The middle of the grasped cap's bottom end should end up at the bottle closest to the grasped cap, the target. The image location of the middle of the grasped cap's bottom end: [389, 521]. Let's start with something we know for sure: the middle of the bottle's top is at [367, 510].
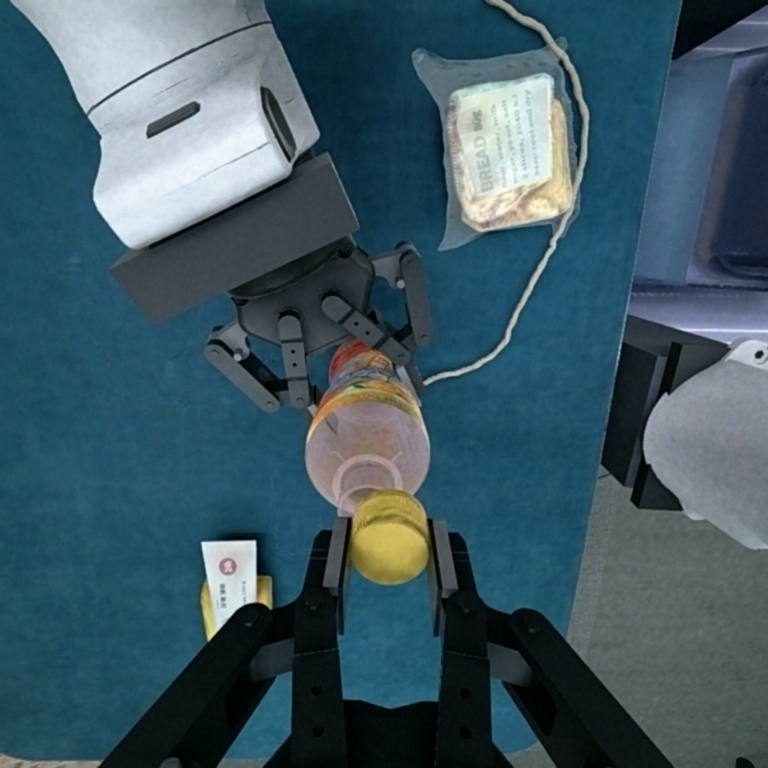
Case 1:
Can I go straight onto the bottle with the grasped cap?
Not yet. Move the grasped cap 9.2 mm left and 1.6 mm closer to the camera. Then slide it straight on.

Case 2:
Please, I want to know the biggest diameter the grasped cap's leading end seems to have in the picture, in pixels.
74

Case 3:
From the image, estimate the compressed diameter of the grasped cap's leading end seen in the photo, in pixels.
64

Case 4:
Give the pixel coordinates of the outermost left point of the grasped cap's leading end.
[352, 522]

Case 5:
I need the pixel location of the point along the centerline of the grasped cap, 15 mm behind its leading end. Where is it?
[389, 544]

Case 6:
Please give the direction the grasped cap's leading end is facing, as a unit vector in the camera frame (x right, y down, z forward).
[0.00, -0.29, 0.96]

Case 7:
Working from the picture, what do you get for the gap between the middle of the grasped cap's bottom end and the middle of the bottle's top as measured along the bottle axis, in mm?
5.8

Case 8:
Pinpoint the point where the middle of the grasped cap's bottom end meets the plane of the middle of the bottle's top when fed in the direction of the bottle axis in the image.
[389, 513]

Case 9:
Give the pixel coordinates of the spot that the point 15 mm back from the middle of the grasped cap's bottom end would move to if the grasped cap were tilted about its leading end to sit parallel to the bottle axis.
[390, 545]
